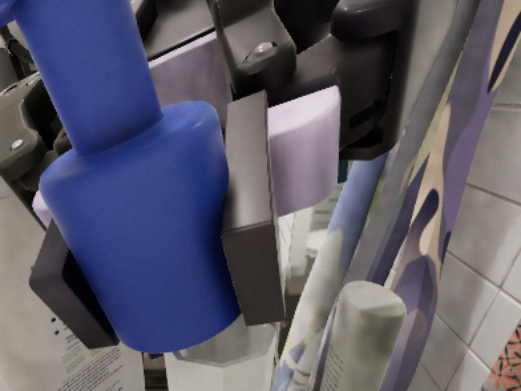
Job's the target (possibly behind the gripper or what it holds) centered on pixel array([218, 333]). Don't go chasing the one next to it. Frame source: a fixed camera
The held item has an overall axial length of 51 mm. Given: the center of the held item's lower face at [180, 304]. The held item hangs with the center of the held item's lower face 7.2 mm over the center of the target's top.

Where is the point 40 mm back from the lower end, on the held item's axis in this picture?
[93, 65]

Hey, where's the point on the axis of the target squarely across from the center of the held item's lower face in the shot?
[218, 303]

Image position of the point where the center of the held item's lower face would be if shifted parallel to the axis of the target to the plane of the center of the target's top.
[182, 332]

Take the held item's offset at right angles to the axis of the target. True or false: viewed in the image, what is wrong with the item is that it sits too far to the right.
False

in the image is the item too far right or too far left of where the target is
too far left

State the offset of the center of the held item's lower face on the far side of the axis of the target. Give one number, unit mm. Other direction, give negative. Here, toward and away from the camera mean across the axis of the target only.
1

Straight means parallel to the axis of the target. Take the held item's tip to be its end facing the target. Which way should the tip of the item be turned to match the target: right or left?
Left

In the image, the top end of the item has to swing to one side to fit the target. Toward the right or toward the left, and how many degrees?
Toward the right, 12°

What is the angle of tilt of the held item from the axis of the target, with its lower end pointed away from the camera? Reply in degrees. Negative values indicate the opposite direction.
7

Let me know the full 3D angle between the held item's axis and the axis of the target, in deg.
14°
